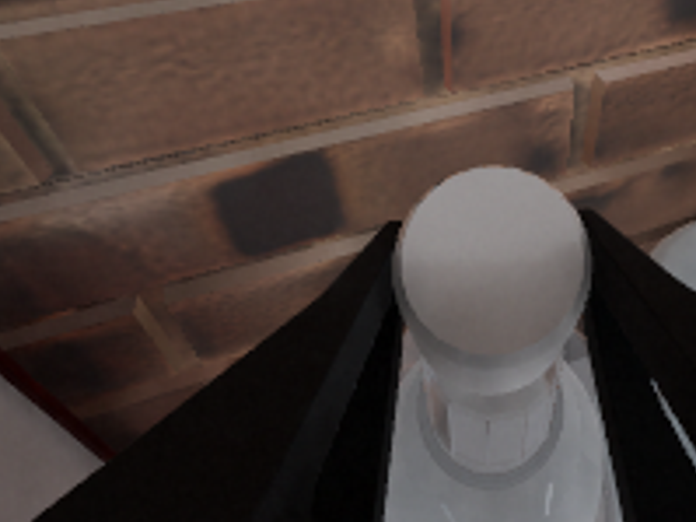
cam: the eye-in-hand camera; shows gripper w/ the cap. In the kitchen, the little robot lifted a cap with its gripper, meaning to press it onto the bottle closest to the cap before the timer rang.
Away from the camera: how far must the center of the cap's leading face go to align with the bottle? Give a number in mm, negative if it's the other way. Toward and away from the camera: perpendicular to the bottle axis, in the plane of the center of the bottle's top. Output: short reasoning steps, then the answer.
Bottom at (489, 298), bottle at (490, 344)
Gap along the axis ≈ 8.4 mm
Pushed straight on, it lands at (489, 319)
Its miss has a component of 25.2 px away from the camera
Scale that way ≈ 4.2 px/mm
Offset = 25.2 / 4.2 = 6.0 mm
Answer: -6.0
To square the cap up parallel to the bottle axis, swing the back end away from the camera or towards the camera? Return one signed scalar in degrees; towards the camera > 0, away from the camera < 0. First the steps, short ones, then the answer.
Bottom at (489, 298)
20 mm back along its center line: (490, 270)
If it were straight, that would be at (490, 242)
The difference has a component of 25.5 px towards the camera
At about 4.33 px/mm, that's 25.5 / 4.33 = 5.9 mm
Its back end leans asin(5.9 / 20) = 17° that way, so its bottom points away from the camera
Answer: -17
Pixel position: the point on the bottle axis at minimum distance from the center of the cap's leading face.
(490, 324)
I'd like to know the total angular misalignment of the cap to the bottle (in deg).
17°
